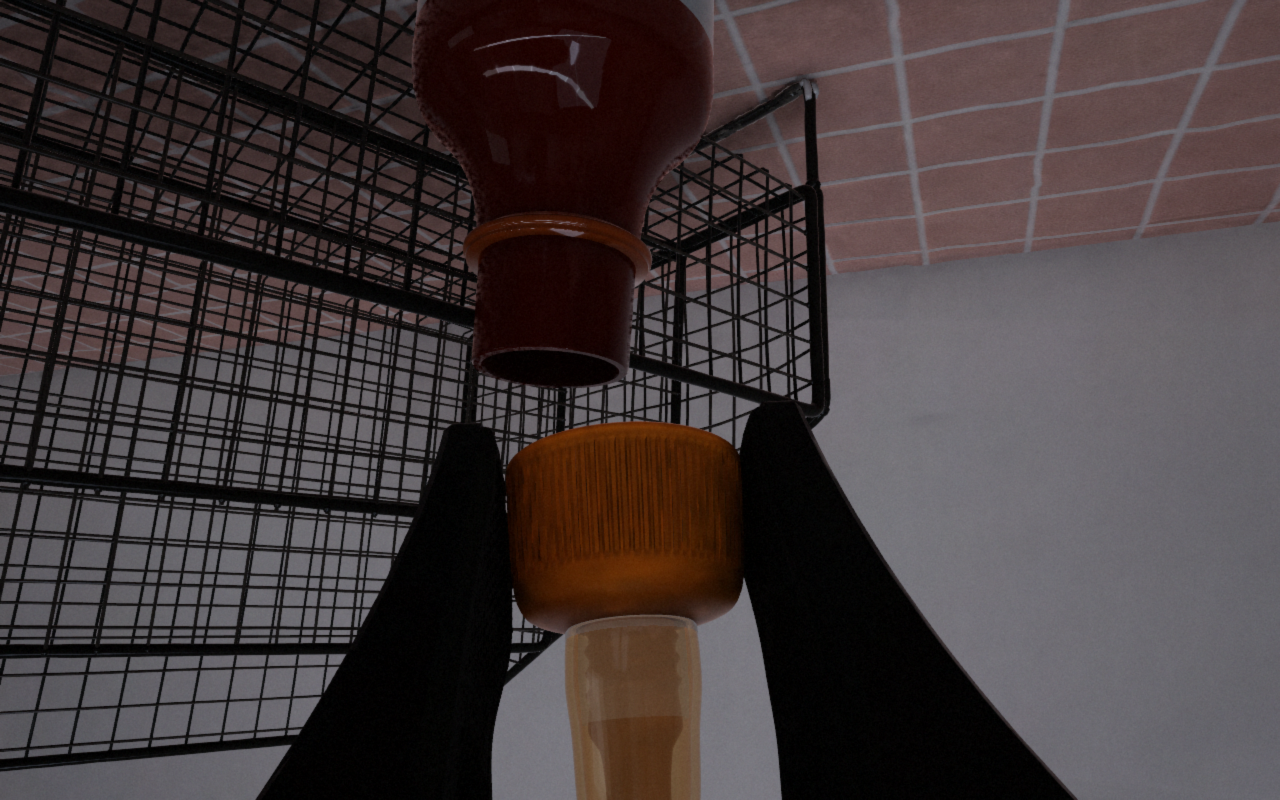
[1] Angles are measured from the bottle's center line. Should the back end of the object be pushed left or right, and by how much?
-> Left, 4°
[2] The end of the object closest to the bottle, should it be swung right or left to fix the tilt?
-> It should be swung right.
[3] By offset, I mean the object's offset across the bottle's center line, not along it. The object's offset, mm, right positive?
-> 11.4 mm
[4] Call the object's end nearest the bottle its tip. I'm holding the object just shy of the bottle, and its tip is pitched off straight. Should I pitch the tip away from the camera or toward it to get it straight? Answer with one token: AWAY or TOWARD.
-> TOWARD
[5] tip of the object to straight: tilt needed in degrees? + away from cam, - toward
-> -13°
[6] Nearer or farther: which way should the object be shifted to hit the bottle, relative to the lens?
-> Farther
